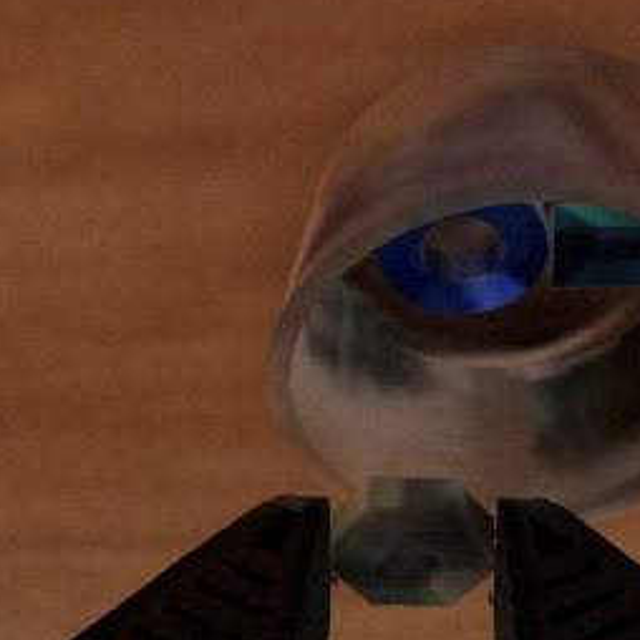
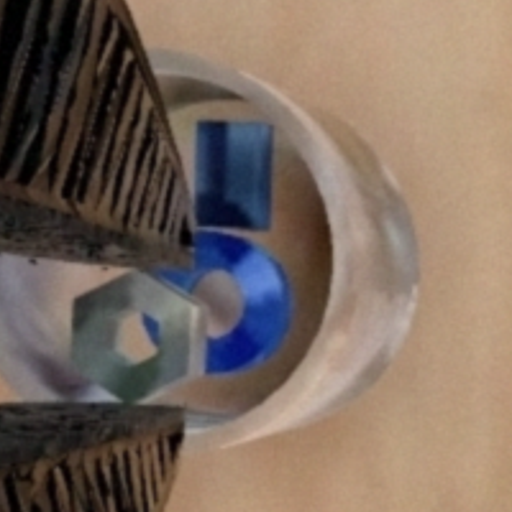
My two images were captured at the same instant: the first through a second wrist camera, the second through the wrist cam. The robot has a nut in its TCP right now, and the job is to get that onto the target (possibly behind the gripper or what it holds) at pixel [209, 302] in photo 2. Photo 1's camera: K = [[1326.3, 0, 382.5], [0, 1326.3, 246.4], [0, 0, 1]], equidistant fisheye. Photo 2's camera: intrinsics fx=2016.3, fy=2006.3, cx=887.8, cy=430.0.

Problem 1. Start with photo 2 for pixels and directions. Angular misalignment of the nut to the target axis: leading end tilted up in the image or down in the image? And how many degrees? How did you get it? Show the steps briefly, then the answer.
Leading end at (149, 337)
10 mm back along its center line: (111, 335)
If it were straight, that would be at (102, 332)
The difference has a component of 1.8 px down in the image
At about 10.72 px/mm, that's 1.8 / 10.72 = 0.2 mm
Its rear end leans asin(0.2 / 10) = 1° that way, so its leading end points up in the image
=> Up, 1°

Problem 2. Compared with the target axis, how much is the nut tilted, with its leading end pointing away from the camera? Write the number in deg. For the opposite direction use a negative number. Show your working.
Leading end at (149, 337)
10 mm back along its center line: (111, 335)
If it were straight, that would be at (102, 332)
The difference has a component of 9.1 px towards the camera
At about 10.46 px/mm, that's 9.1 / 10.46 = 0.9 mm
Its rear end leans asin(0.9 / 10) = 5° that way, so its leading end points away from the camera
=> 5

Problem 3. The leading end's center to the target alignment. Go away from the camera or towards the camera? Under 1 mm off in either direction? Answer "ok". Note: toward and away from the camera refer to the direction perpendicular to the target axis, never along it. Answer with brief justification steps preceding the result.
Photo 2: leading end at (149, 337), target at (209, 302)
Photo 1: leading end at (412, 517), target at (462, 251)
Let g be the gap along the axis, d the offset away from photo 2's camera, and s the offset downward in photo 2
s ≈ 4.3 mm
In photo 2 it looks 5.1 mm out along the axis: 0.39 g + 0.92 d - 0.02 s = 5.1
In photo 1 it looks 21.2 mm out along the axis: 0.65 g - 0.76 d - 0.08 s = 21.2
Solving: g = 26.6 mm, d = -5.6 mm
=> Away

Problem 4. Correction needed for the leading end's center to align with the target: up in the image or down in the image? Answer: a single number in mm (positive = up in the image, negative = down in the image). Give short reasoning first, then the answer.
Leading end at (149, 337), target at (209, 302)
Gap along the axis ≈ 26.7 mm
Pushed straight on, it lands at (253, 346)
Its miss has a component of 38.7 px down in the image
Scale that way ≈ 8.96 px/mm
Offset = 38.7 / 8.96 = 4.3 mm
=> 4.3
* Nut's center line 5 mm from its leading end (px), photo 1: (411, 570)
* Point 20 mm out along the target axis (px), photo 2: (129, 291)
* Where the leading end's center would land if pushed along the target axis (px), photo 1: (413, 294)

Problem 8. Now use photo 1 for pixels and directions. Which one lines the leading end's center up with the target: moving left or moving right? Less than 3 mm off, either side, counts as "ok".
Right

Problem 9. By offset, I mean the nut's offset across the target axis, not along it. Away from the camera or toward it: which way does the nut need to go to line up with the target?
toward

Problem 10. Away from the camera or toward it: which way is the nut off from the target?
away

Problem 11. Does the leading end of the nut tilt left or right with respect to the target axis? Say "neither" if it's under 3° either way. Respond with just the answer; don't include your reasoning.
neither
